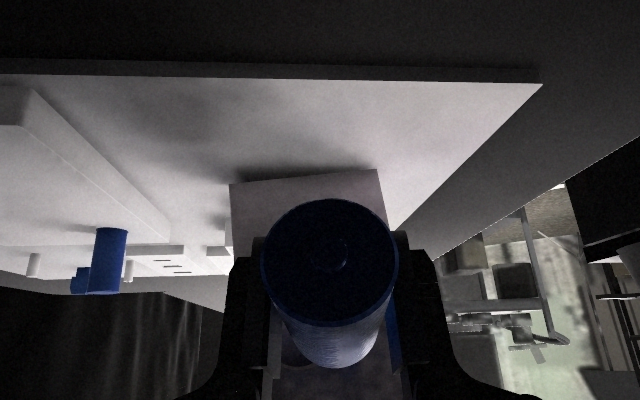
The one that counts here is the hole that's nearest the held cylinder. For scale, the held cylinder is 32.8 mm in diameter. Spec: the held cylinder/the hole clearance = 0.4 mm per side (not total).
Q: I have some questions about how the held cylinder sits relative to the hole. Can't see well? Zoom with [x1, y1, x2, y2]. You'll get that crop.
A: [220, 160, 460, 400]
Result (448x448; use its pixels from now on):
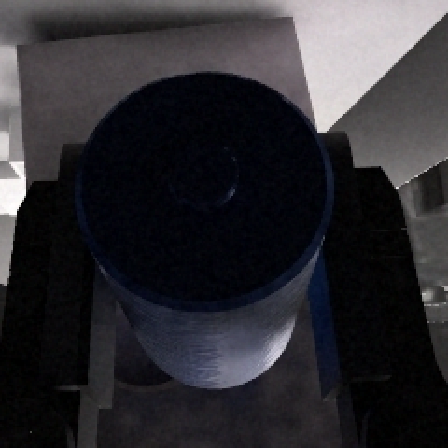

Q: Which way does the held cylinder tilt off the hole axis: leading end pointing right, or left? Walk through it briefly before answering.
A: Leading end at (213, 300)
50 mm back along its center line: (205, 206)
If it were straight, that would be at (255, 285)
The difference has a component of 47.0 px left
At about 7.37 px/mm, that's 47.0 / 7.37 = 6.4 mm
Its back end leans asin(6.4 / 50) = 7° that way, so its leading end points right
Final answer: Right

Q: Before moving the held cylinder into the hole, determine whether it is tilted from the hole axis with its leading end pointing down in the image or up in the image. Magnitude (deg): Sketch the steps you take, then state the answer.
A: Leading end at (213, 300)
50 mm back along its center line: (205, 206)
If it were straight, that would be at (255, 285)
The difference has a component of 80.3 px up in the image
At about 7.61 px/mm, that's 80.3 / 7.61 = 10.6 mm
Its back end leans asin(10.6 / 50) = 12° that way, so its leading end points down in the image
Final answer: 12 degrees down

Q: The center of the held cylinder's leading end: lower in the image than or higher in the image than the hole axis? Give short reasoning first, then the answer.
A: Leading end at (213, 300), hole at (147, 310)
Gap along the axis ≈ 21.2 mm
Pushed straight in, it lands at (202, 303)
Its miss has a component of 7.1 px up in the image
Scale that way ≈ 4.64 px/mm
Offset = 7.1 / 4.64 = 1.5 mm
Final answer: Higher
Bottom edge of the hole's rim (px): (146, 392)
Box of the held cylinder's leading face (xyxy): [131, 221, 296, 388]
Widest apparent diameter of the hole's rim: 158 px
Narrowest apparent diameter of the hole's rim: 148 px
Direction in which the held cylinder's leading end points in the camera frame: [0.05, 0.54, 0.84]
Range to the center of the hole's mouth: 16.4 cm
